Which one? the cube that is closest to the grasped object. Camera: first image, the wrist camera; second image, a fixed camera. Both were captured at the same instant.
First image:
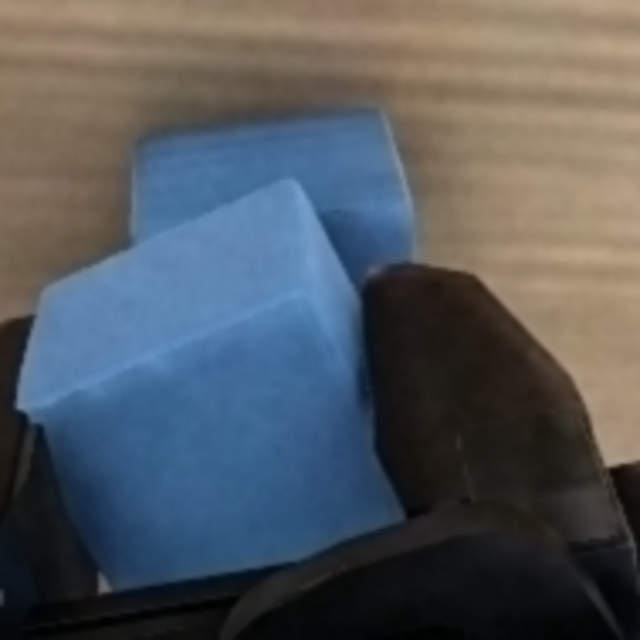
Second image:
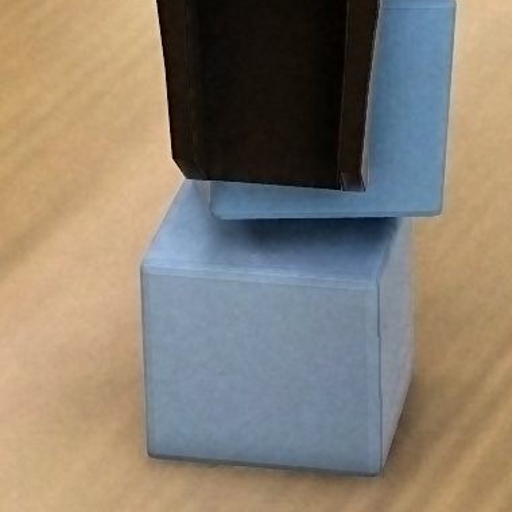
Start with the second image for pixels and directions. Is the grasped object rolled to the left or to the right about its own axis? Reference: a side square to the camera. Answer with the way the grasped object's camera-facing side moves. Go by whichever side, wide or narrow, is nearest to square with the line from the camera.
Right
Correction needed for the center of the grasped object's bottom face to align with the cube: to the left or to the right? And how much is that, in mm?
3 mm left
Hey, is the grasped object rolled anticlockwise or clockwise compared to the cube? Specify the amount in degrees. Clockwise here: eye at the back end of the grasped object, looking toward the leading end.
21° anticlockwise
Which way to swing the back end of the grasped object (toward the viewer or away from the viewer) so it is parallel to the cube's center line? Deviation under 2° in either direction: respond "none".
Toward
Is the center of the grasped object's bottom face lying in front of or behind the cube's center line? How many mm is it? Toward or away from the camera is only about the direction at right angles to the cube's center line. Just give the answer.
6 mm behind
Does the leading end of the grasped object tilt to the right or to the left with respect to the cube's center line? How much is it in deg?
4° left
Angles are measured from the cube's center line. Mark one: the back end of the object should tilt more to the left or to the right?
left
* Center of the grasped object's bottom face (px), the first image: (226, 344)
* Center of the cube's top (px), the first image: (284, 341)
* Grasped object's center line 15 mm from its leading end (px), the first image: (223, 415)
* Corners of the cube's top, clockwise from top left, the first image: (128, 234), (414, 201), (429, 440), (161, 471)
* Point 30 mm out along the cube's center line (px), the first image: (311, 504)
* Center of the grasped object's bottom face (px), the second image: (306, 175)
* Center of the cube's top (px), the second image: (278, 219)
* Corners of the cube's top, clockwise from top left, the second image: (188, 164), (416, 179), (376, 277), (134, 260)
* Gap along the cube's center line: 3 mm
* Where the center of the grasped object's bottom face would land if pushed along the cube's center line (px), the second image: (306, 200)
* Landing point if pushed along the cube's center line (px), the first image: (224, 328)
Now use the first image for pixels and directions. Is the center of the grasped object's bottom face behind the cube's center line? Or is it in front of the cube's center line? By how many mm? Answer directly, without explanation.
2 mm in front
